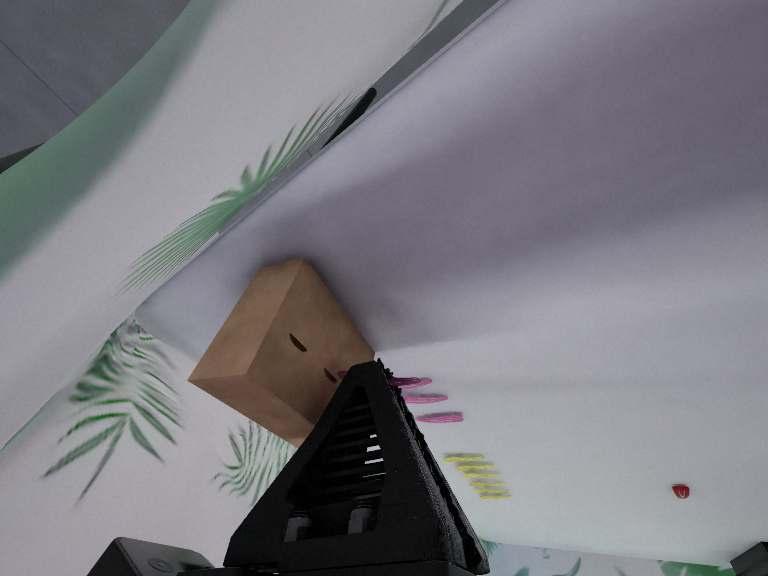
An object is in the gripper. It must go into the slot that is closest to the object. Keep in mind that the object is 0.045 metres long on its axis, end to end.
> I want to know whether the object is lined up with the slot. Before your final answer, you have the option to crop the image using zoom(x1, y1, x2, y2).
zoom(300, 290, 440, 430)
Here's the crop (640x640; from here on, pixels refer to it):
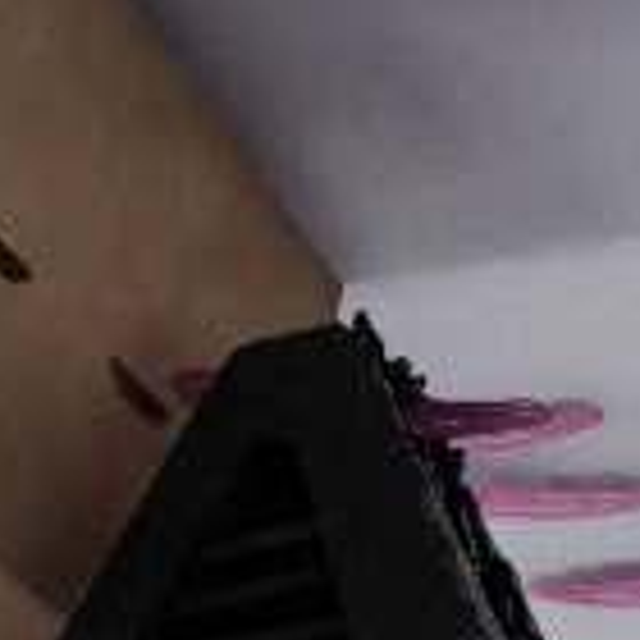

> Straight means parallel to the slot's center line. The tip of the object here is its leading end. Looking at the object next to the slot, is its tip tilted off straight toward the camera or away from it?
Its tip is tilted off away from the camera.

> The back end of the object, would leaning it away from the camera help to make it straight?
Yes

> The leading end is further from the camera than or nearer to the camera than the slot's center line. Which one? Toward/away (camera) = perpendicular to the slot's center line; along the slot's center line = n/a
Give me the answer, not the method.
Further

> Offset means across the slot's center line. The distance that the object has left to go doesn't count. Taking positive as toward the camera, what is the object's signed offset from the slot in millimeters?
-1.9 mm
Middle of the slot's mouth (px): (139,396)
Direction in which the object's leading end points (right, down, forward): [-0.88, 0.08, 0.47]
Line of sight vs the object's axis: 54 degrees
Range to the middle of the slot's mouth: 16.3 cm
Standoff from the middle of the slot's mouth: 3.9 mm
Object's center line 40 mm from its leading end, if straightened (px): (511,367)
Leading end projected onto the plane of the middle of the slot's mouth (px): (148,399)
